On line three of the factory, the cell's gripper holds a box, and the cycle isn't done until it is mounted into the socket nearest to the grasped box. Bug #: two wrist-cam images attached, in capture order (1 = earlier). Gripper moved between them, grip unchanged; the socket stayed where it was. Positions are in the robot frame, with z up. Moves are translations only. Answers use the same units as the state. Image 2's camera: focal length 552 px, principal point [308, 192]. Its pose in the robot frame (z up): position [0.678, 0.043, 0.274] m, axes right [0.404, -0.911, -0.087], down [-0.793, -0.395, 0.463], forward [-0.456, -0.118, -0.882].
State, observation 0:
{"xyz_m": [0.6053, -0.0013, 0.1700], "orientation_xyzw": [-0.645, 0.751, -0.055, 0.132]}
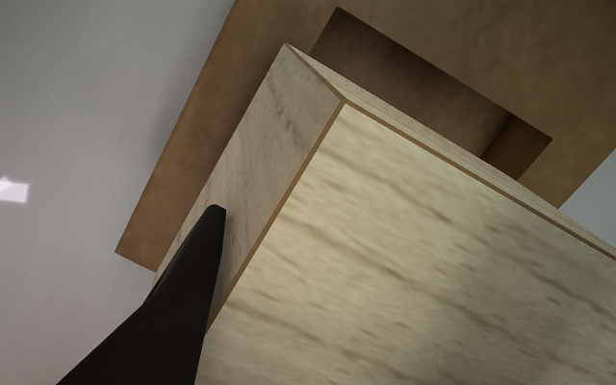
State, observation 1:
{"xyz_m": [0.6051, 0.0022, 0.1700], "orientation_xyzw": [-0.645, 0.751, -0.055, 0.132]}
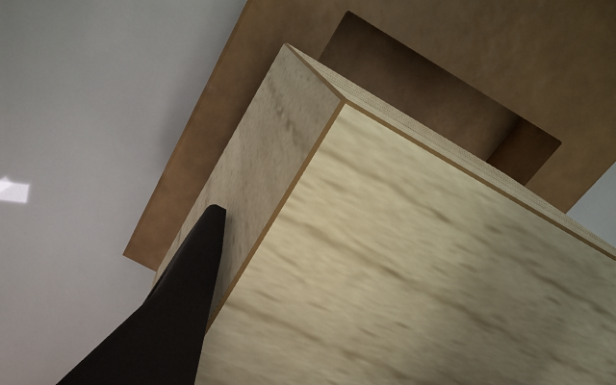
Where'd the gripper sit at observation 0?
[0.6053, -0.0013, 0.1700]
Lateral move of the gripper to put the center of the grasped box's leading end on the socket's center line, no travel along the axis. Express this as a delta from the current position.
[0.0101, -0.0156, 0.0000]
